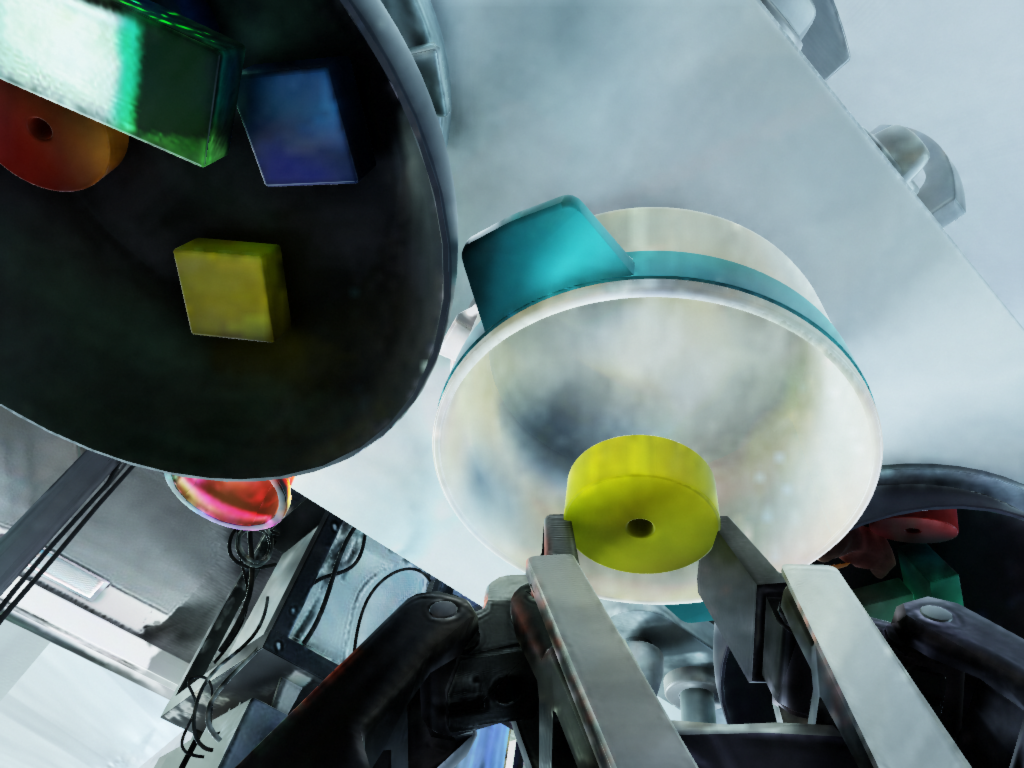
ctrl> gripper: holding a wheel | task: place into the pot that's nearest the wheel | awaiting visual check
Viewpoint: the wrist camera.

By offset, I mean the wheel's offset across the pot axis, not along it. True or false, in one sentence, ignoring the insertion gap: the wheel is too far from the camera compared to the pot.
False, it is not too far from the camera.
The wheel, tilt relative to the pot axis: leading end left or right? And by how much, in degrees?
0 degrees
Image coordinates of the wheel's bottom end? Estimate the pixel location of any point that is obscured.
[640, 486]
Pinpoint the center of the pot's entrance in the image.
[643, 478]
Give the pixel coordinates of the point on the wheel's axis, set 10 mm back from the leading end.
[640, 517]
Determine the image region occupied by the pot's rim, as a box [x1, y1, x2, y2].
[440, 299, 872, 601]
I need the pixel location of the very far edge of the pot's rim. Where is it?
[644, 601]
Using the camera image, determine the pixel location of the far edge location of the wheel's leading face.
[640, 533]
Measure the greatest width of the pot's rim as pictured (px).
432 px
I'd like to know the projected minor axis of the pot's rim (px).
302 px
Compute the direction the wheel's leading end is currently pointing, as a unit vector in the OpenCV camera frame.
[0.15, -0.62, 0.77]
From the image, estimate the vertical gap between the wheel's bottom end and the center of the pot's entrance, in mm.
15.5 mm
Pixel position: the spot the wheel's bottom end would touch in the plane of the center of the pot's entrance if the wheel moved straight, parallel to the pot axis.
[639, 444]
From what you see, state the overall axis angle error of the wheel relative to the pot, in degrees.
1 degree
